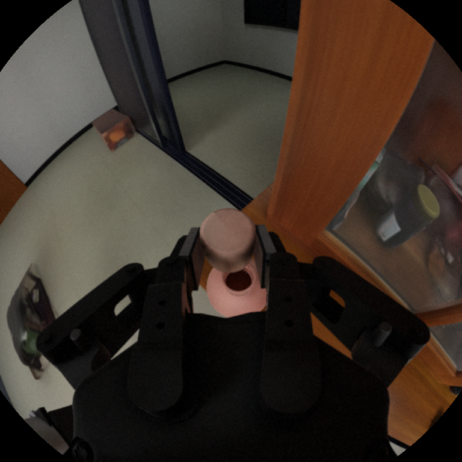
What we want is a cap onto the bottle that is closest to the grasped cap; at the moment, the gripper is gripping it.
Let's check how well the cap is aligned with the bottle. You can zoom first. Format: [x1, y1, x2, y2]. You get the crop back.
[170, 200, 300, 330]
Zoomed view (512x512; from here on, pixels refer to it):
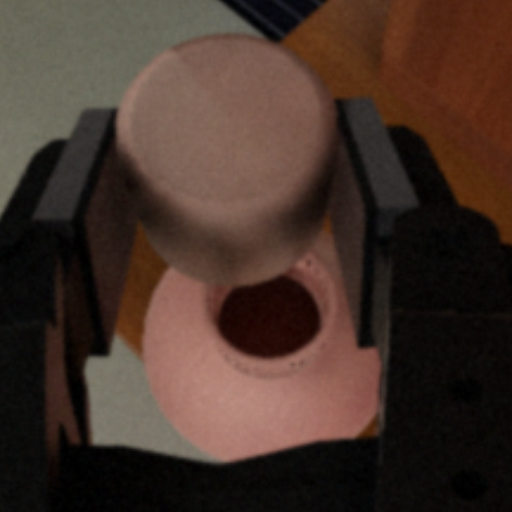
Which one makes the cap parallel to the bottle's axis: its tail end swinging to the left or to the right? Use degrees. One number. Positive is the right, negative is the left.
-1
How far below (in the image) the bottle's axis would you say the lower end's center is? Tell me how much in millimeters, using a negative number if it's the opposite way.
-10.9
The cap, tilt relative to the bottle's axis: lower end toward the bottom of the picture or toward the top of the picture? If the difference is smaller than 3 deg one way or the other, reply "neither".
down
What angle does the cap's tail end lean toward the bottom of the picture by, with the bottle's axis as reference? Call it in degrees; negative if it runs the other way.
-5
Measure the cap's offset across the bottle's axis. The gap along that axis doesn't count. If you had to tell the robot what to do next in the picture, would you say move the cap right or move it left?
I'd say move it right.
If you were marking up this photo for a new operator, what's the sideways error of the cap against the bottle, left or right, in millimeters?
Left, 6.1 mm
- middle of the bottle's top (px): (269, 300)
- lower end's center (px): (232, 196)
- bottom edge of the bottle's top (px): (269, 368)
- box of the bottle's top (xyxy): [200, 235, 337, 367]
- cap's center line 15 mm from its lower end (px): (229, 156)
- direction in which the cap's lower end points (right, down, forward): [0.03, 0.51, 0.86]
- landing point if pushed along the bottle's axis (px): (240, 252)
